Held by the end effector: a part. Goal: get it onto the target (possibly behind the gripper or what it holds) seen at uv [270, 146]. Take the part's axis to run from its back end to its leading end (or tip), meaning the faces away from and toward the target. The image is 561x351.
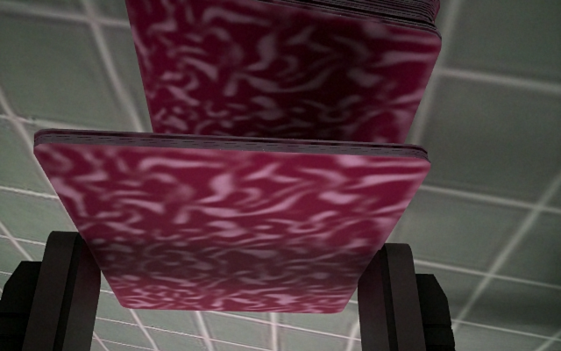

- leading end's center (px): [232, 244]
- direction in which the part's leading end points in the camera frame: [0.01, -0.89, 0.45]
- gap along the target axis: 27.4 mm
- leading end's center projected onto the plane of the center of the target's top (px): [260, 135]
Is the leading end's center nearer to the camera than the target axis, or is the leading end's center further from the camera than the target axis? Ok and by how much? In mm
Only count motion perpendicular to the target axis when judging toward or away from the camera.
3.4 mm nearer
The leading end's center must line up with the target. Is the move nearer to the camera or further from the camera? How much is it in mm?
3.4 mm further
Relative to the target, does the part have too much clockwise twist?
Yes.
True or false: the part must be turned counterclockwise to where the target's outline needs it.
True
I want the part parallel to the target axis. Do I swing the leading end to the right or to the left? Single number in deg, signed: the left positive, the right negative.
-11
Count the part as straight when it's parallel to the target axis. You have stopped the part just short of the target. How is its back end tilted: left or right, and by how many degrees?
Right, 11°
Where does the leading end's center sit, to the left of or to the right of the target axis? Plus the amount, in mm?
2.9 mm left
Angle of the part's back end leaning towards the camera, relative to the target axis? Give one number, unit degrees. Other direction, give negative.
-3
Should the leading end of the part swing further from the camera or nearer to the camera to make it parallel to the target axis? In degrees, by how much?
3° further
